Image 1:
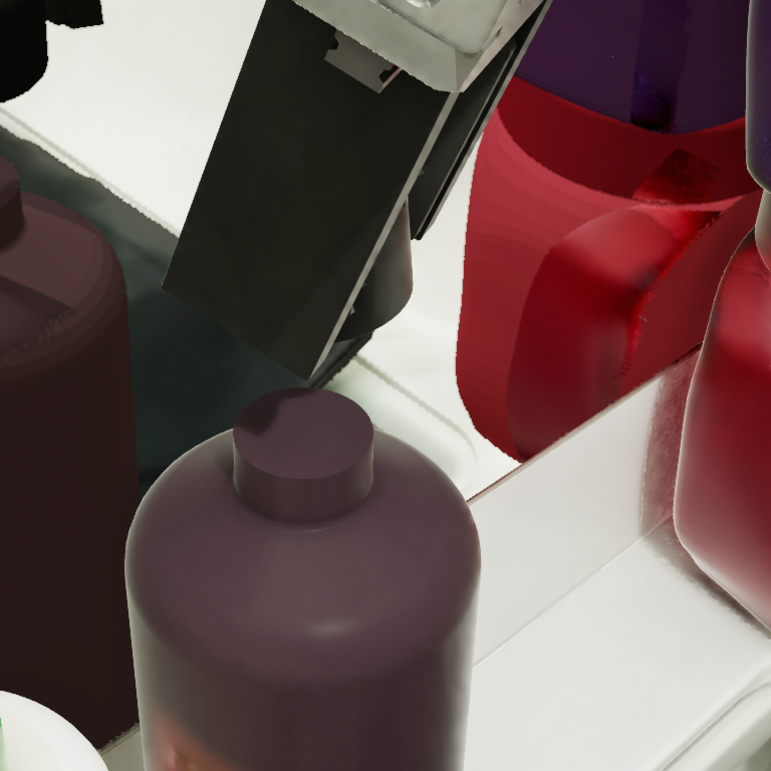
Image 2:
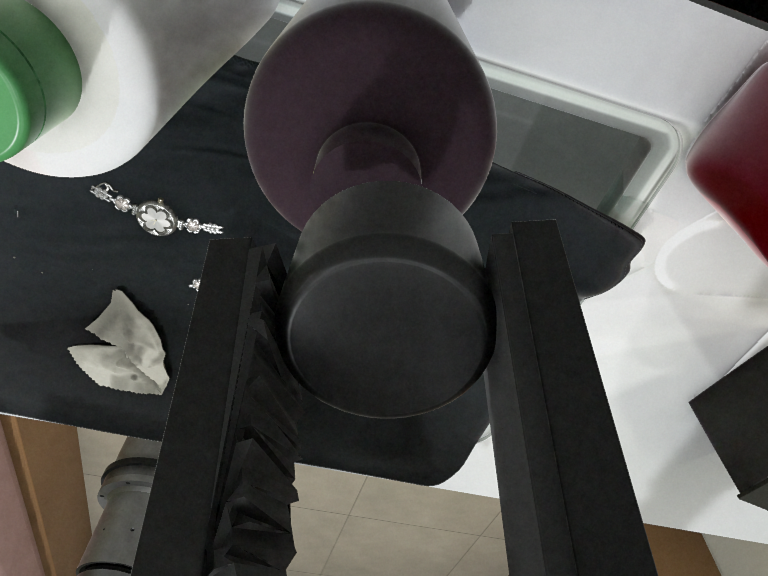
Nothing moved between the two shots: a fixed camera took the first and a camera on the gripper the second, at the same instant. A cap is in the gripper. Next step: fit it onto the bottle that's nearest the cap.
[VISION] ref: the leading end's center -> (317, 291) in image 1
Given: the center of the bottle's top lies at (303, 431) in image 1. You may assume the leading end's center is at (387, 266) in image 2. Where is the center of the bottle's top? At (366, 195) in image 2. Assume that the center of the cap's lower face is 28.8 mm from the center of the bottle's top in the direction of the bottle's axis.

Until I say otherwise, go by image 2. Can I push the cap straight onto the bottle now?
No. Swing the cap's rear end 6.4 deg further from the camera, pivoting on its leading end. Move the cap 5.1 mm to the left and 0.6 mm further from the camera. Then push it straight on.
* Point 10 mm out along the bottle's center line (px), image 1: (303, 389)
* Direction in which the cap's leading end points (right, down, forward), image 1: [0.06, 0.80, 0.59]
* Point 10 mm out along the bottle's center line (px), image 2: (364, 217)
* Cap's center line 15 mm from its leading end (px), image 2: (386, 312)
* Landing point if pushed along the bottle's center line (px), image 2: (388, 193)
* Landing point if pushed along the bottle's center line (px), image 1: (315, 415)

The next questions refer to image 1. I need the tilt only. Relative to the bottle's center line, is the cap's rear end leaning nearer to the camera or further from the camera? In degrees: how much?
3.1 deg further

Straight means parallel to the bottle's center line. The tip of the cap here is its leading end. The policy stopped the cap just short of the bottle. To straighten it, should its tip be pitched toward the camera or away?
Its tip should be pitched away from the camera.
